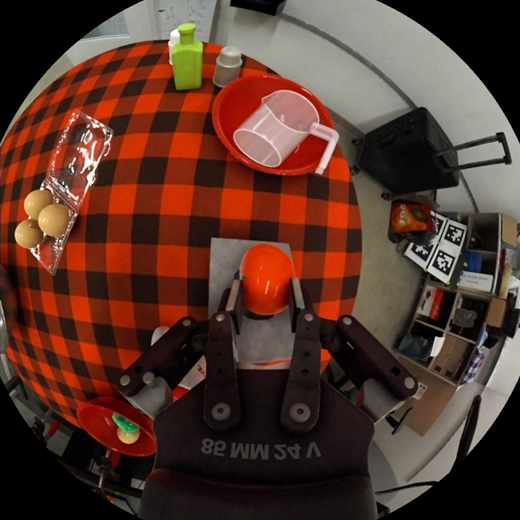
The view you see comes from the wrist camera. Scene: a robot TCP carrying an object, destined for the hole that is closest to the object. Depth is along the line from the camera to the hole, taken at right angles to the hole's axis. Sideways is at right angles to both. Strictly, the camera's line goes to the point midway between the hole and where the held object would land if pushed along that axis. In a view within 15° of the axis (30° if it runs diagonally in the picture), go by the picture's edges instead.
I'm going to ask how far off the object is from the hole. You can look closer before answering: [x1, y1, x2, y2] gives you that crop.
[210, 240, 330, 360]
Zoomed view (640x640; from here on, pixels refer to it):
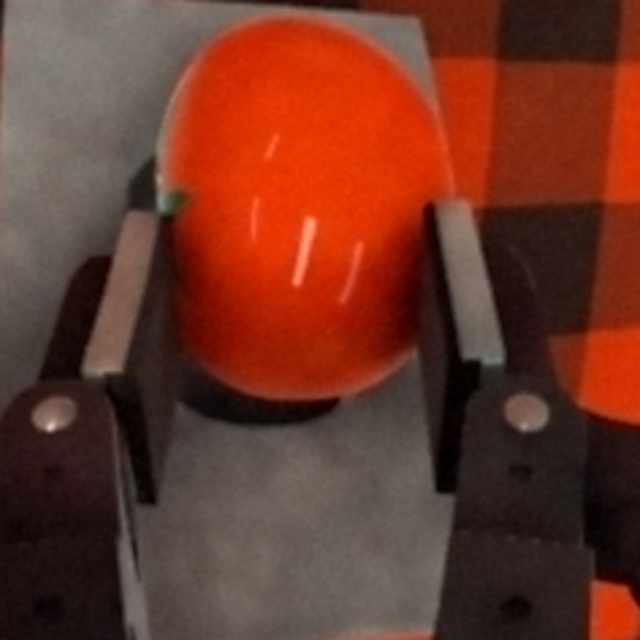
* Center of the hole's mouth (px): (261, 245)
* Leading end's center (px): (299, 212)
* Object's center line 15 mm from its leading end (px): (314, 162)
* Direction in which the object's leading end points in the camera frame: [-0.12, 0.55, 0.82]
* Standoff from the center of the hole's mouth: 15.6 mm
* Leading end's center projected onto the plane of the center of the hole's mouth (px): (273, 253)

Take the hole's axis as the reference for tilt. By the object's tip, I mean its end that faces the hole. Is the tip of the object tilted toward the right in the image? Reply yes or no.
yes
